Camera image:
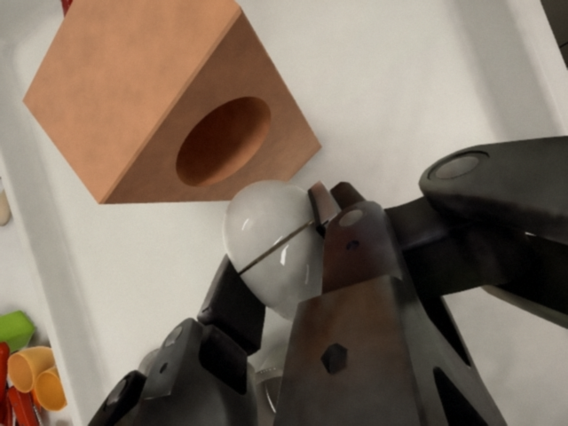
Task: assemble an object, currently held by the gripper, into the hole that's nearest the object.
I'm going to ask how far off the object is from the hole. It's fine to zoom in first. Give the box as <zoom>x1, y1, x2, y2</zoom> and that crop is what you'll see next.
<zoom>90, 30, 370, 310</zoom>
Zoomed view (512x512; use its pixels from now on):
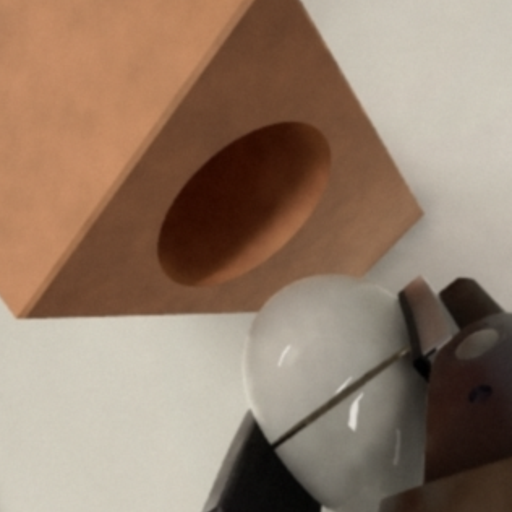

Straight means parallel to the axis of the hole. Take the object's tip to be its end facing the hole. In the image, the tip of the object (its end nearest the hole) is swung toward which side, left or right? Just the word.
right

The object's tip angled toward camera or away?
toward

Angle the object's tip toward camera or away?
away

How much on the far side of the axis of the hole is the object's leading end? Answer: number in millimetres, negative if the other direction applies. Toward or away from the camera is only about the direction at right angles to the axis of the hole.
10.3

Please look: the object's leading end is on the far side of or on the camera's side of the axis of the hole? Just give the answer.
Far side

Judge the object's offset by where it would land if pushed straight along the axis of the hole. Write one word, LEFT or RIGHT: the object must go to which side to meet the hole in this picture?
RIGHT

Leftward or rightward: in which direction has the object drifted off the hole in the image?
Leftward
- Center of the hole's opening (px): (253, 214)
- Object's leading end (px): (282, 292)
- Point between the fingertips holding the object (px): (356, 368)
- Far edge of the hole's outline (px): (279, 248)
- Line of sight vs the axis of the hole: 61°
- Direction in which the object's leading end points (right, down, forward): [-0.59, -0.80, 0.10]
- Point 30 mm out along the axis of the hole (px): (353, 326)
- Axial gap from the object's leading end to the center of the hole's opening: 12.3 mm
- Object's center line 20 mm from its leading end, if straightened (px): (342, 361)
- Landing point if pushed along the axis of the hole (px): (247, 252)
